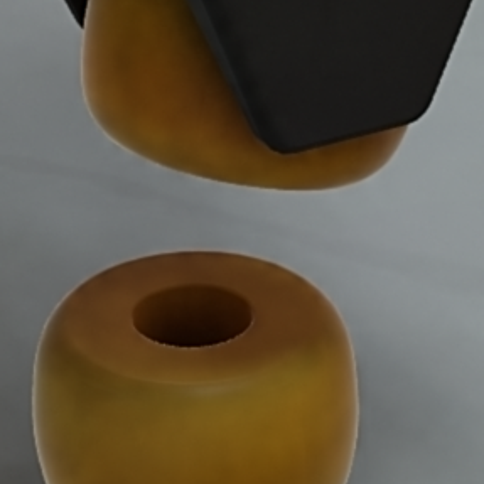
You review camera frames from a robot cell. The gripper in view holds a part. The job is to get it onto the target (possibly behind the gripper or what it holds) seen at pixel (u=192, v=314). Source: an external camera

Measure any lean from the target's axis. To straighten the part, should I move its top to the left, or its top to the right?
Top to the left
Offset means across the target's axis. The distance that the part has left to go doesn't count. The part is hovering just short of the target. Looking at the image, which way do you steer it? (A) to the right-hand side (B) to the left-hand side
B
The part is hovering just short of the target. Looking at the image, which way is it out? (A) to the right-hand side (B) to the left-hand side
A
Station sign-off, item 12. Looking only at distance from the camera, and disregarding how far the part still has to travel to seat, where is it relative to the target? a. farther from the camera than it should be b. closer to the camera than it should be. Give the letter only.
b
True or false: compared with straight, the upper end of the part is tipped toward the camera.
False
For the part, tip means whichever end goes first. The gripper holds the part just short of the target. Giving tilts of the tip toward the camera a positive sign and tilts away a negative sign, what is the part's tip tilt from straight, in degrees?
+12°
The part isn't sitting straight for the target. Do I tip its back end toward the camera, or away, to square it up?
Toward
